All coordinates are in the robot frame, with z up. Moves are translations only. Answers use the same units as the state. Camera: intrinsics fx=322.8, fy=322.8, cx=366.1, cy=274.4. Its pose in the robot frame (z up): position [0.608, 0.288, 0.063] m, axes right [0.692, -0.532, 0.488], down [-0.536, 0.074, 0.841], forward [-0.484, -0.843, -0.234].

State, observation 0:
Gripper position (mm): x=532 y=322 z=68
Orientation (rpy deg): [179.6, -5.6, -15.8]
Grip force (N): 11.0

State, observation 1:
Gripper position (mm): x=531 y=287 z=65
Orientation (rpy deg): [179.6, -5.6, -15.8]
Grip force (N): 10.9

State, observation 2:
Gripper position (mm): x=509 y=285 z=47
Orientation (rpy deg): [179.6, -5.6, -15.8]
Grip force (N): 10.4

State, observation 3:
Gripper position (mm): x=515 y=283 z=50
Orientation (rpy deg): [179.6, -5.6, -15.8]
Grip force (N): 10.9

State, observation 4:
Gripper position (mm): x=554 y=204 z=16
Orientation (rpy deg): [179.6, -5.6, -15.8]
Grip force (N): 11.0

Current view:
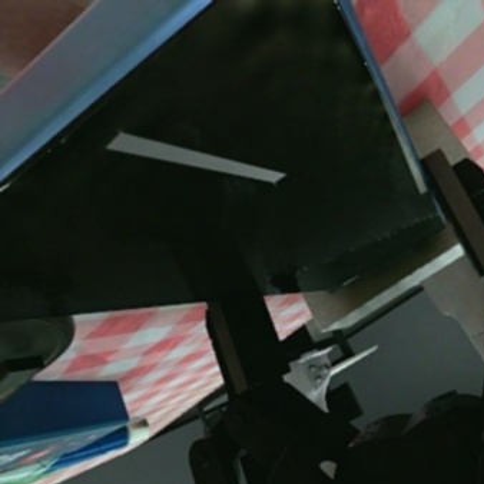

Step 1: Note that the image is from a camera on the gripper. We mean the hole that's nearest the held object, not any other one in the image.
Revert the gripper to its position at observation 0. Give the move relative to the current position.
x=-22 y=118 z=52
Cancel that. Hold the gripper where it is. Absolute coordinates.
x=554 y=204 z=16
